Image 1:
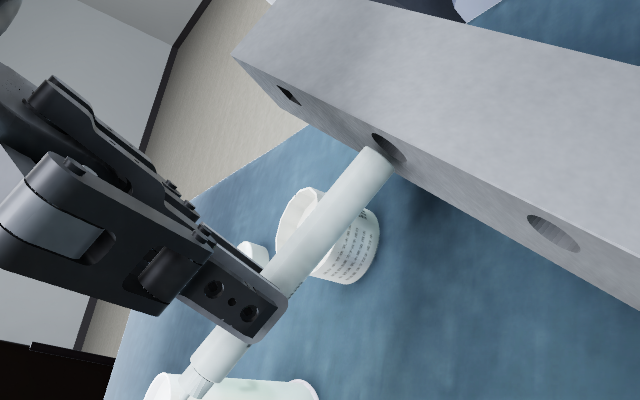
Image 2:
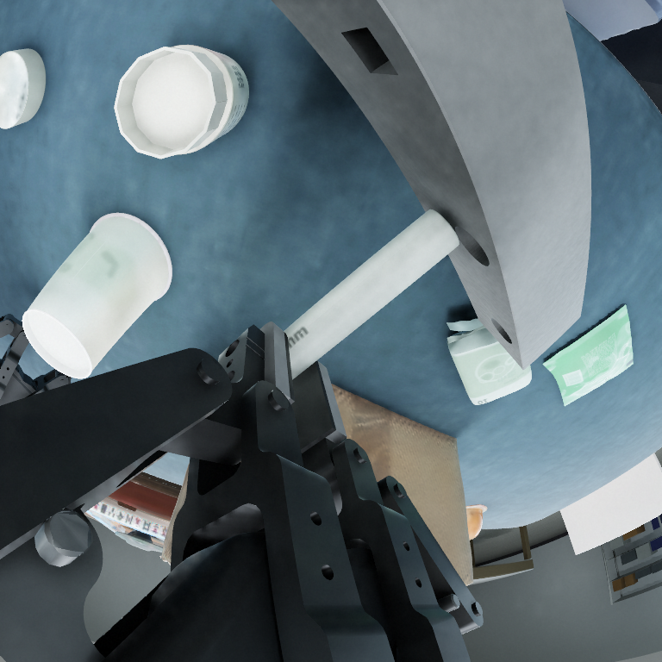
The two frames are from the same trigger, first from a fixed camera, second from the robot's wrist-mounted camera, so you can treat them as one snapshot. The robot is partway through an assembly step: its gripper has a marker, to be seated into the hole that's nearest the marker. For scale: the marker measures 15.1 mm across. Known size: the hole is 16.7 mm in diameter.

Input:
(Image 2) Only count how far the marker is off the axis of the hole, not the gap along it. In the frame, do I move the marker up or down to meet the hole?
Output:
down

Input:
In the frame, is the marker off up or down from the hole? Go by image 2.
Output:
up
